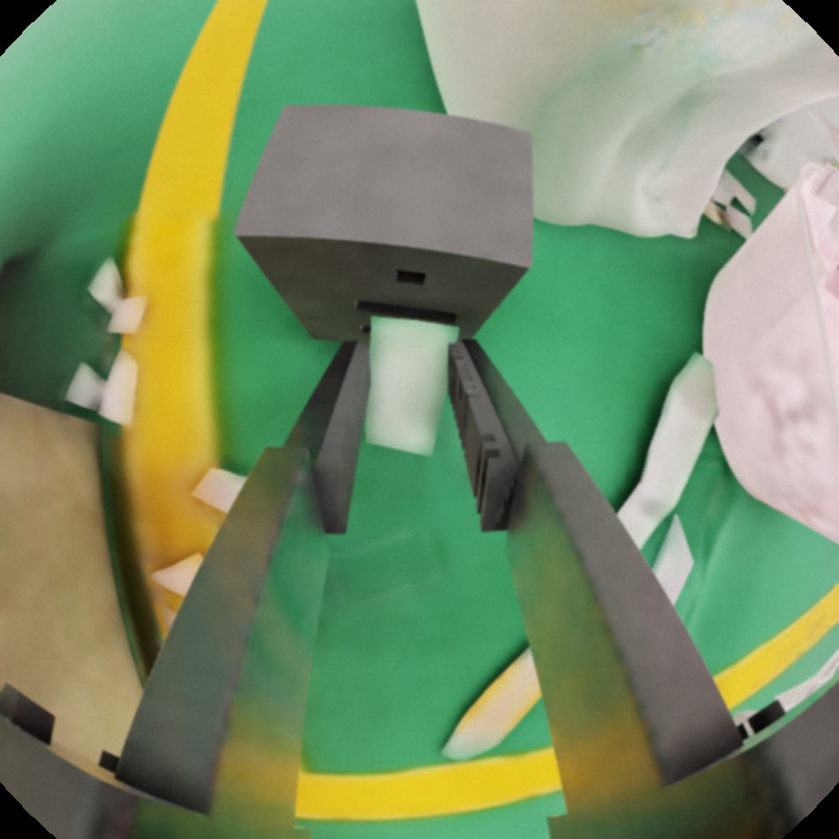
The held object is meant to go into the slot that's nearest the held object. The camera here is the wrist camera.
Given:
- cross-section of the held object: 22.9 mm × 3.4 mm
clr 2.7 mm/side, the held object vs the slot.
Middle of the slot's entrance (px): (406, 311)
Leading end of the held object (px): (415, 320)
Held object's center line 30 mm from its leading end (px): (399, 433)
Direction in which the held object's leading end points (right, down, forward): [0.14, -0.98, -0.15]
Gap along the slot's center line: 3.8 mm

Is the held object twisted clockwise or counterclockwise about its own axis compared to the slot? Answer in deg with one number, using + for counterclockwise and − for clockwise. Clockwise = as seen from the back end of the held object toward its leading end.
7

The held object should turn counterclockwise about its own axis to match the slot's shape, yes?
No

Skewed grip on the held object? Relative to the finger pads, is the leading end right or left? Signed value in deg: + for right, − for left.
9

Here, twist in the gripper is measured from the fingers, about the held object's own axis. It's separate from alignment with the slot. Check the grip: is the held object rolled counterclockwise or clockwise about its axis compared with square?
Counterclockwise

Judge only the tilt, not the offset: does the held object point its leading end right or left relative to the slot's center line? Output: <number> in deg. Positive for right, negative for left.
1

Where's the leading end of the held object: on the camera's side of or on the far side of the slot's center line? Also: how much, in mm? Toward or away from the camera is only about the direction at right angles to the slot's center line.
Camera's side, 4.8 mm

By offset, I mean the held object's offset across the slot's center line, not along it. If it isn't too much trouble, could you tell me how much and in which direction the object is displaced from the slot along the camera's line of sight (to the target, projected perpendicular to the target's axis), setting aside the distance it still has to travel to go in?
4.8 mm toward the camera

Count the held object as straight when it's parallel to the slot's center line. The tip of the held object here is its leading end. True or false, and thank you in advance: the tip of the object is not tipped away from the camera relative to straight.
True
